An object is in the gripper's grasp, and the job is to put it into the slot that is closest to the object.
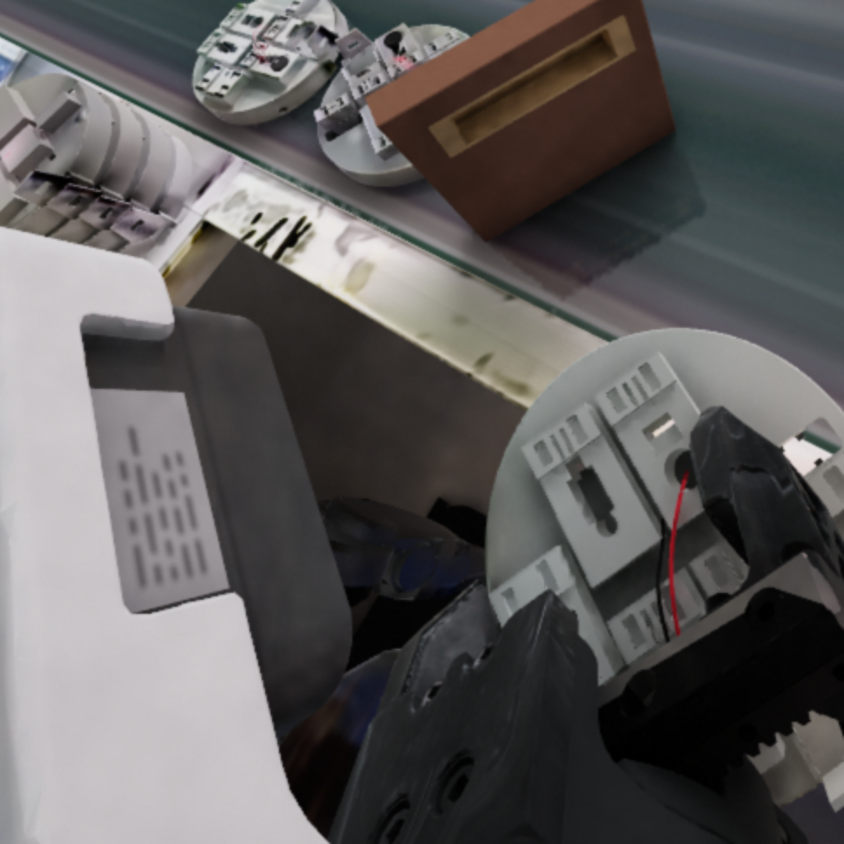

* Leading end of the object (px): [581, 364]
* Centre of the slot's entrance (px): [535, 87]
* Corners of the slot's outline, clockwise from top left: [447, 120], [607, 27], [617, 56], [466, 144]
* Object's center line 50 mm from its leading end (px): [674, 527]
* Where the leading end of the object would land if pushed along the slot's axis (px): [459, 122]
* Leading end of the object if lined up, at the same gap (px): [677, 311]
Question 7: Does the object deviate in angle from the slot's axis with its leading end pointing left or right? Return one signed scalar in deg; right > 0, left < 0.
-3
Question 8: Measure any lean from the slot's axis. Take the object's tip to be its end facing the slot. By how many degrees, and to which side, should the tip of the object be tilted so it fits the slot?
3° to the right
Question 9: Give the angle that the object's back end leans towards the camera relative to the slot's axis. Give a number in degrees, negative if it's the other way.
-4
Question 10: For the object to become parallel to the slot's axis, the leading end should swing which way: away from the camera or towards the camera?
Away
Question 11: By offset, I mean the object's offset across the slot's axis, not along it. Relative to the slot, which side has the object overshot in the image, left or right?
Left
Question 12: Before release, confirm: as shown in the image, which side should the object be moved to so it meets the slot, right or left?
Right
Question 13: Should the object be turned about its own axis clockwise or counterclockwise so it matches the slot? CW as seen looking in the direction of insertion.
Clockwise
